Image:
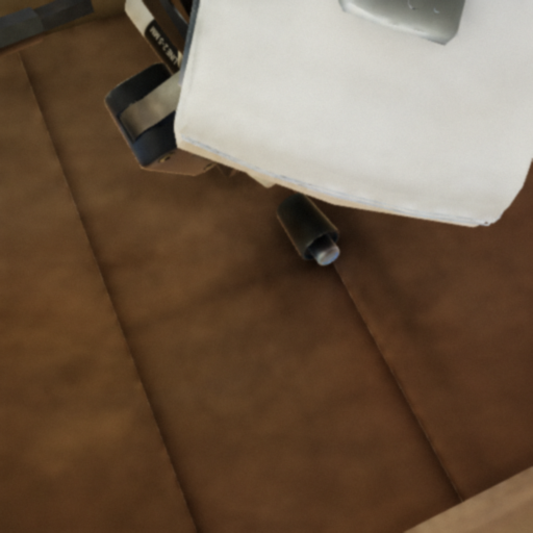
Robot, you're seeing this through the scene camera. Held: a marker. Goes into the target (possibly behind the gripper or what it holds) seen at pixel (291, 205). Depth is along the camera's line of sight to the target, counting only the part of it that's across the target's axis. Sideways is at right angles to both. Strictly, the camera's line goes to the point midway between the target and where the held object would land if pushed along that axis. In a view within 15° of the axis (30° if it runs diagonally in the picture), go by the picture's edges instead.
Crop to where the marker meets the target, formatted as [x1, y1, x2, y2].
[240, 140, 350, 250]
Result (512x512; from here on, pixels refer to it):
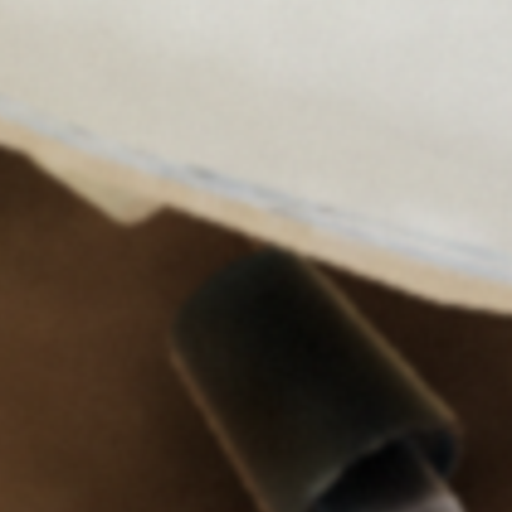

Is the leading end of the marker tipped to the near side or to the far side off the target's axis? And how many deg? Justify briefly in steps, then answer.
Leading end at (155, 197)
10 mm back along its center line: (95, 115)
If it were straight, that would be at (100, 123)
The difference has a component of 12.2 px to the near side
At about 5.52 px/mm, that's 12.2 / 5.52 = 2.2 mm
Its back end leans asin(2.2 / 10) = 13° that way, so its leading end points to the far side
=> 13° to the far side

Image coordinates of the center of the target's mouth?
(237, 306)

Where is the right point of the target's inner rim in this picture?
(302, 259)

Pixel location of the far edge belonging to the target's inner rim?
(259, 335)

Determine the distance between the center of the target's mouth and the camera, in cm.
32.0 cm

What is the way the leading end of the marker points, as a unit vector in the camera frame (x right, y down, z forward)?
[0.56, 0.80, -0.21]

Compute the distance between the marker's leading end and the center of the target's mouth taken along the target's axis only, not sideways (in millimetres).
14.4

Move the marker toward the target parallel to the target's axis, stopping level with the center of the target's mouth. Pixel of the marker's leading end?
(237, 306)

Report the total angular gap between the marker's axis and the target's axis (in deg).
13
